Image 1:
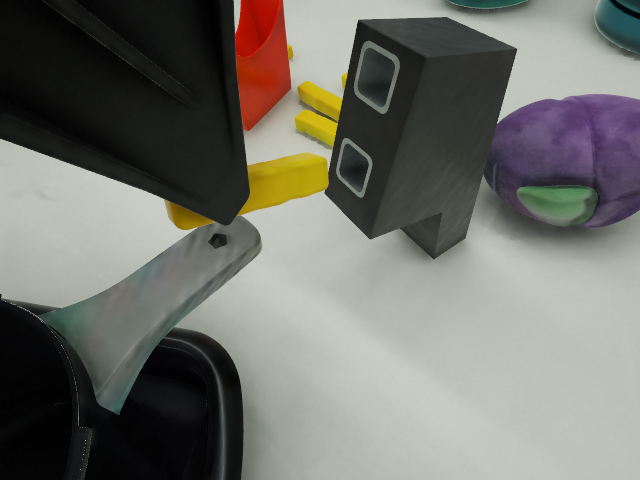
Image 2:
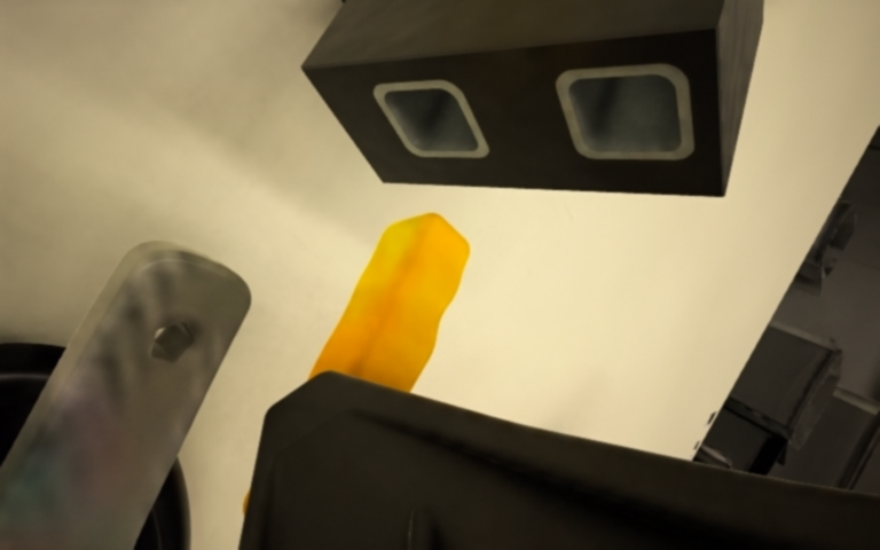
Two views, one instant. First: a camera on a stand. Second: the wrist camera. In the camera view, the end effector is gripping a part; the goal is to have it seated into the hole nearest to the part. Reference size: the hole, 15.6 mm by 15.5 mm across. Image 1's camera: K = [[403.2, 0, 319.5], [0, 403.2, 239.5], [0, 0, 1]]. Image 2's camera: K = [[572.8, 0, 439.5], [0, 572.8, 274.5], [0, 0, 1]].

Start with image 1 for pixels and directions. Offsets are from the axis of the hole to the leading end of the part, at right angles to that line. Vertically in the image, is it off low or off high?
High
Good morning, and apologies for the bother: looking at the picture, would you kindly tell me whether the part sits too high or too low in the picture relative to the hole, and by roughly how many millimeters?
Too high, by 2.1 mm
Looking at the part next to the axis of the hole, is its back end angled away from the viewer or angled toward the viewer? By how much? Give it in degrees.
0 degrees
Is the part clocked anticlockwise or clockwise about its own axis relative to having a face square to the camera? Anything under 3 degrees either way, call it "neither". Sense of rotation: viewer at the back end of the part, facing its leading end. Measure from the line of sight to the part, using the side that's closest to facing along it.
clockwise
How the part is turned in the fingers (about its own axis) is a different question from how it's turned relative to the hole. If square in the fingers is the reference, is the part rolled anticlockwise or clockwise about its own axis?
anticlockwise
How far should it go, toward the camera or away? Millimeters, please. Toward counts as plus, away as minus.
-8.9 mm
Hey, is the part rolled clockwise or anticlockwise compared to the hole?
anticlockwise
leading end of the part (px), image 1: [321, 169]
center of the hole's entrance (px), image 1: [353, 167]
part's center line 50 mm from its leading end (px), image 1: [179, 205]
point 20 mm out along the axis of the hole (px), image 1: [310, 178]
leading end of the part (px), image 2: [435, 228]
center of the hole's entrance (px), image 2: [431, 122]
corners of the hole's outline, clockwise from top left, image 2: [378, 91], [451, 87], [482, 151], [415, 151]
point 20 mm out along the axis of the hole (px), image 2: [387, 206]
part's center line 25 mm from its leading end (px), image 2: [374, 358]
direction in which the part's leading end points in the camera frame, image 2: [0.38, -0.83, 0.41]
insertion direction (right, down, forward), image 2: [0.37, -0.84, 0.40]
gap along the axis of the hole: 2.01 cm
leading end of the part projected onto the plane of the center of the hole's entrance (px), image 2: [476, 142]
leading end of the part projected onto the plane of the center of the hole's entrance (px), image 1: [365, 158]
